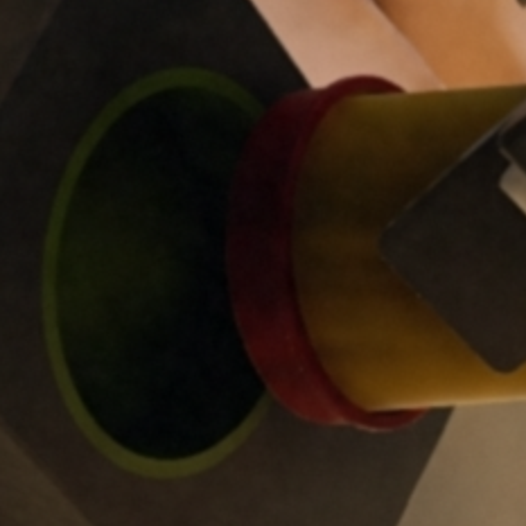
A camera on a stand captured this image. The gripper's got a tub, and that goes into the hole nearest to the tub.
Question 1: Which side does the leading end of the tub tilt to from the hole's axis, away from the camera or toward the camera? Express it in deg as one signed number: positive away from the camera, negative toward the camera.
-4
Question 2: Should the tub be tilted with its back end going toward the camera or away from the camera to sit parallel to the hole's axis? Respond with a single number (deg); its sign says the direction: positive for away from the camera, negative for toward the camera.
-4
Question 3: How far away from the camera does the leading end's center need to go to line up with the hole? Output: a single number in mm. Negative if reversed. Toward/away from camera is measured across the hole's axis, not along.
-20.0
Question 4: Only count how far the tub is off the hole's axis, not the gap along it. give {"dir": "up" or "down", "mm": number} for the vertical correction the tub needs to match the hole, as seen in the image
{"dir": "down", "mm": 3.7}
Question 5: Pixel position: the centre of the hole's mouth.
(183, 274)
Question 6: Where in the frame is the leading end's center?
(318, 257)
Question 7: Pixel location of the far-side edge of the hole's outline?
(297, 285)
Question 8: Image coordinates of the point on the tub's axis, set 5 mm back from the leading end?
(351, 255)
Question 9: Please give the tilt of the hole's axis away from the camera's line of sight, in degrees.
50°
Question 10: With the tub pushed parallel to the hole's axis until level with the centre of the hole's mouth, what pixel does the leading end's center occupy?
(287, 254)
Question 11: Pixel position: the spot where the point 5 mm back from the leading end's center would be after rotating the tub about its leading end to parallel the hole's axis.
(349, 260)
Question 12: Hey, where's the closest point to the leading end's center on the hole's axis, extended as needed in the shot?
(214, 277)
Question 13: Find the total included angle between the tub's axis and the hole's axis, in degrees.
9°
